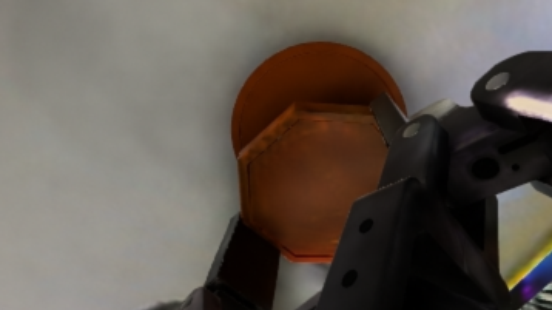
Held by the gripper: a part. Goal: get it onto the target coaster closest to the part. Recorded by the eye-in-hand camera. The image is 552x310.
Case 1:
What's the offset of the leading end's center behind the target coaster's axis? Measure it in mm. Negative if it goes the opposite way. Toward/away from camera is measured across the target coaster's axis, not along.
17.1
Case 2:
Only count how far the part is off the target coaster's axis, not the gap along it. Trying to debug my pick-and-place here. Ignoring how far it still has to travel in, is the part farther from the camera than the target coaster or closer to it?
Farther
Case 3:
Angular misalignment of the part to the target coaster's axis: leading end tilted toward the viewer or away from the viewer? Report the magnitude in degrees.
toward, 7°
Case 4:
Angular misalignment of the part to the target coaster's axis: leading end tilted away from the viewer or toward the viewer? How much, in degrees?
toward, 7°
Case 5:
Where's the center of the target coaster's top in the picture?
(320, 136)
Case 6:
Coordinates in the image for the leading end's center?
(328, 186)
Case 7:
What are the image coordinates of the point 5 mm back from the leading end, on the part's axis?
(329, 193)
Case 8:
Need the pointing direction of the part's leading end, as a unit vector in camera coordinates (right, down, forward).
[-0.08, -0.50, 0.86]
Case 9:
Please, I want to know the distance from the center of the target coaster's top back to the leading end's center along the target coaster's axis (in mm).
8.3 mm
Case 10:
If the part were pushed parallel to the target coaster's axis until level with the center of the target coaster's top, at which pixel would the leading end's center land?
(327, 177)
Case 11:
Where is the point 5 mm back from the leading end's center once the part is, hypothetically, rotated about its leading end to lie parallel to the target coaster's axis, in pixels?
(329, 192)
